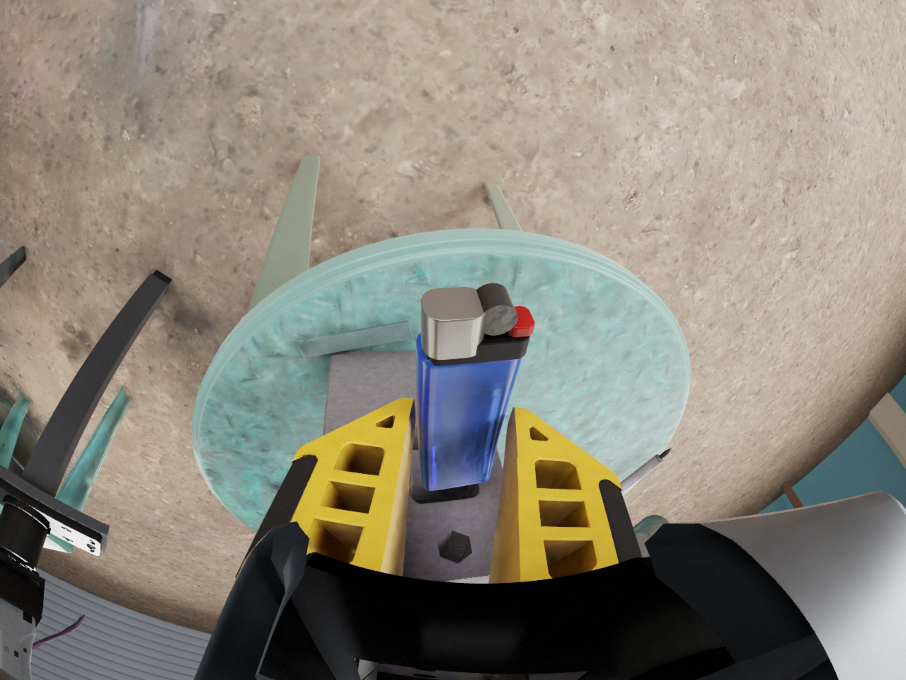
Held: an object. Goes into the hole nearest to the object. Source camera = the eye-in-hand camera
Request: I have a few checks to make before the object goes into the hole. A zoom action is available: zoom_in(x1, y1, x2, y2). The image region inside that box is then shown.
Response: zoom_in(330, 220, 670, 560)
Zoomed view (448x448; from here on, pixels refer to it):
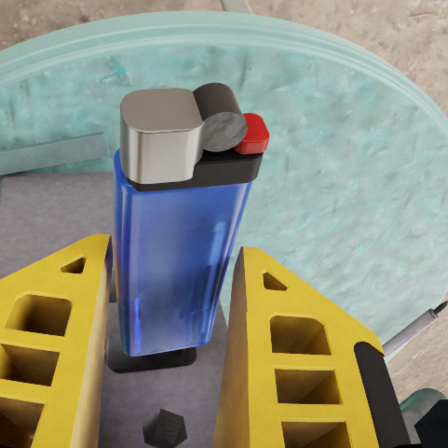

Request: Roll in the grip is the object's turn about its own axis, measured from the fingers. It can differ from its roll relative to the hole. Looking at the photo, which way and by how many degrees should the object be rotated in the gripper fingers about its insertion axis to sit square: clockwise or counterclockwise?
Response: clockwise, 14°

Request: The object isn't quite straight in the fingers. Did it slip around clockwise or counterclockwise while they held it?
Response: It slipped around counterclockwise, 14 degrees.

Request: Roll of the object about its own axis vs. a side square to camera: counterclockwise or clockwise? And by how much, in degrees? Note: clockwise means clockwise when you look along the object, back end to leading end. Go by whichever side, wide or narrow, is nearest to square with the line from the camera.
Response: Counterclockwise, 18 deg

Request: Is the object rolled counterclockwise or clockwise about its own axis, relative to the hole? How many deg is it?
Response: Counterclockwise, 1 deg

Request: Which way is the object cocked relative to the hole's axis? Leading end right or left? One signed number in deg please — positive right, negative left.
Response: 1

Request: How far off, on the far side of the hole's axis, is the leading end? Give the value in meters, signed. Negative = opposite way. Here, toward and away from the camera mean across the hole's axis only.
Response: -0.003

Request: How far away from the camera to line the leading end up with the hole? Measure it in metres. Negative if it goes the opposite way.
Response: 0.003

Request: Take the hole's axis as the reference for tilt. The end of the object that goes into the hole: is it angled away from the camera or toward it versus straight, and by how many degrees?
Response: Away from the camera, 7°

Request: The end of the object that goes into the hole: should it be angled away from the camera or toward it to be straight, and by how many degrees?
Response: Toward the camera, 7°

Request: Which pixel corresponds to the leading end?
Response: (164, 335)

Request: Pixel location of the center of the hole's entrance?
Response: (150, 351)

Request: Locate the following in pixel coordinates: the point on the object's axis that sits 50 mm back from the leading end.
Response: (181, 222)

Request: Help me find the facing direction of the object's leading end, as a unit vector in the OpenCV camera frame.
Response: [-0.06, 0.71, 0.70]

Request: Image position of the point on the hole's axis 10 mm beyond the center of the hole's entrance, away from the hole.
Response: (153, 333)

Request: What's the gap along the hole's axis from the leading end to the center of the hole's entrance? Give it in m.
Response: 0.015 m

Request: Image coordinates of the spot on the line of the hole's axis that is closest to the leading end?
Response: (155, 323)

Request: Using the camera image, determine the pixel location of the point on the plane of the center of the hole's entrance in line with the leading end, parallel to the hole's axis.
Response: (159, 362)
